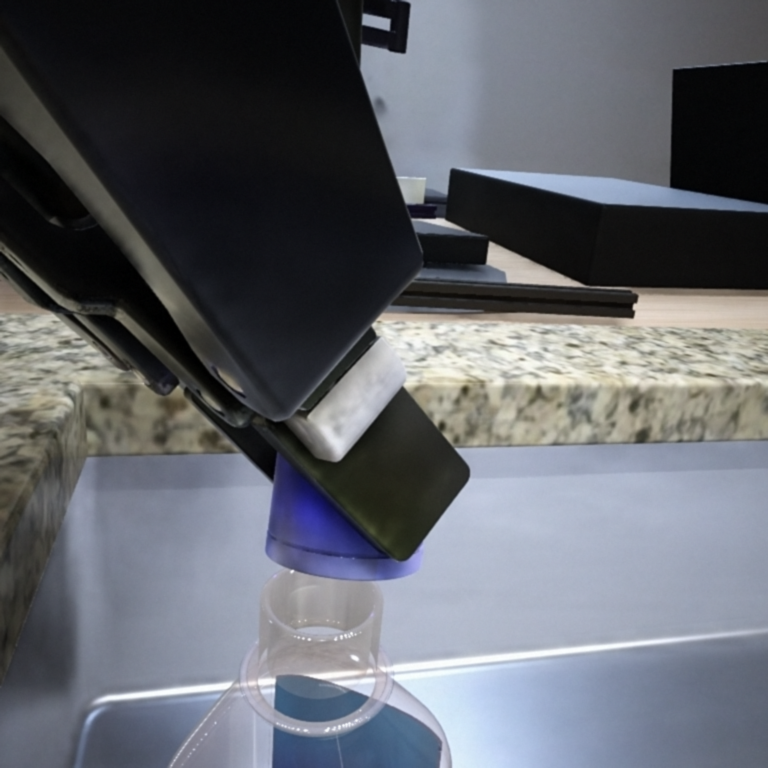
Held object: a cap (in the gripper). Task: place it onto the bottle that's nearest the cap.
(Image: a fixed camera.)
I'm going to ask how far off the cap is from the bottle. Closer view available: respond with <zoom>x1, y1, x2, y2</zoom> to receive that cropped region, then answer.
<zoom>220, 420, 540, 740</zoom>
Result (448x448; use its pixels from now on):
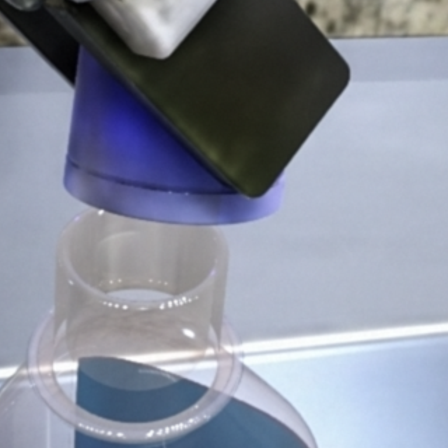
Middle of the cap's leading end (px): [173, 191]
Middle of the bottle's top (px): [143, 248]
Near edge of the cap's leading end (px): [173, 225]
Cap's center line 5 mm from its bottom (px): [176, 156]
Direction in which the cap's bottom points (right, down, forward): [-0.11, 0.99, 0.01]
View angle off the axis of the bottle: 51.3°
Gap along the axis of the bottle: 11.5 mm
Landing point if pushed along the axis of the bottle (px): [167, 258]
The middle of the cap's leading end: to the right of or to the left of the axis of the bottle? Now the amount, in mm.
Right, 3.7 mm
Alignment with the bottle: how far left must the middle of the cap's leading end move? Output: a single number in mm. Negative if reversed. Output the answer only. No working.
3.7
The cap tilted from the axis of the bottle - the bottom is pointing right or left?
Left
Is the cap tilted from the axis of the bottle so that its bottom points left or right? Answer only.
Left
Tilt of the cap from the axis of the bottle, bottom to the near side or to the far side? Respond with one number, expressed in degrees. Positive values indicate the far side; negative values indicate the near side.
-20.3
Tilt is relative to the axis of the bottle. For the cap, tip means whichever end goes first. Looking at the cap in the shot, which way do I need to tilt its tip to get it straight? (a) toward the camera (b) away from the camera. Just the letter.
b
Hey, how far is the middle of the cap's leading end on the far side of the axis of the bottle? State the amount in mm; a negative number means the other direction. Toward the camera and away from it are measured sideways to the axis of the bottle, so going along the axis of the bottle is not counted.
-2.0
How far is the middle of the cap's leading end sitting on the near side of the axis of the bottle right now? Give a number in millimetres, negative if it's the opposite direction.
2.0
